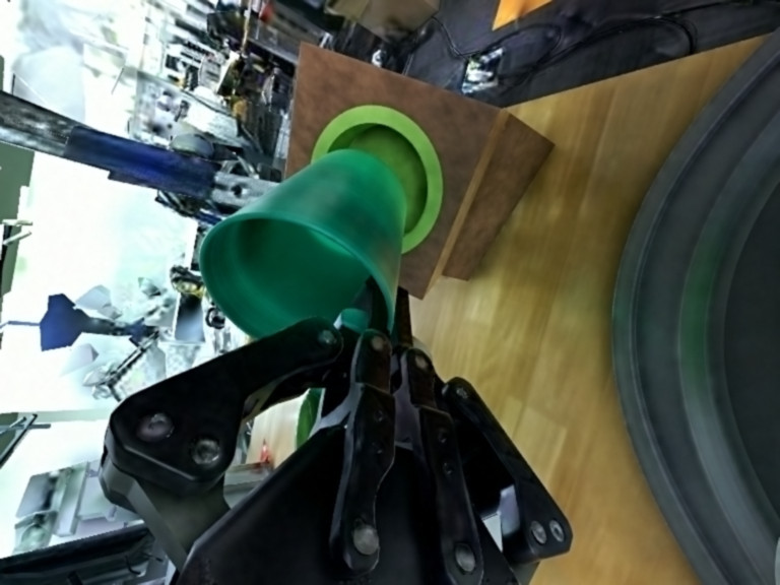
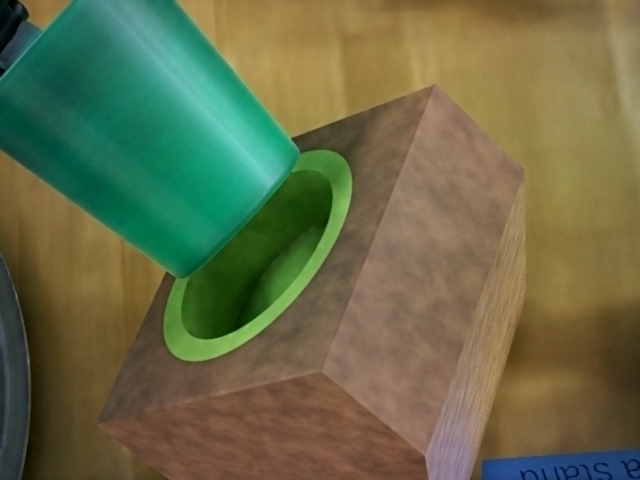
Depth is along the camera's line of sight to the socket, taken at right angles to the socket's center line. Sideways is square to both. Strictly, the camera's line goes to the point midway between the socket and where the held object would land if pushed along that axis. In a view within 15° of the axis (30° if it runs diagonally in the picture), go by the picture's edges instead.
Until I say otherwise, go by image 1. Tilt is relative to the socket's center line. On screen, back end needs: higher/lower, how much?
Higher, 20°
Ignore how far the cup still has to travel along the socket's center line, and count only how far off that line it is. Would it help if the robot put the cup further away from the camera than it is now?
No
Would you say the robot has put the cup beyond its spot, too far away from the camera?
Yes
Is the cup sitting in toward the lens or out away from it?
out
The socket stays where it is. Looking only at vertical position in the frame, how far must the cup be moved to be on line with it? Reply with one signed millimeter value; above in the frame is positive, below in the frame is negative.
+3.4 mm
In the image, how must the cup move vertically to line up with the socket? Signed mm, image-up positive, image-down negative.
+3.4 mm
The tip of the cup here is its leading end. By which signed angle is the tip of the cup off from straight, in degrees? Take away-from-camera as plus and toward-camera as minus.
+3°
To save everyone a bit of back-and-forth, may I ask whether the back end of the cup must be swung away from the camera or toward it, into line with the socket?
Away
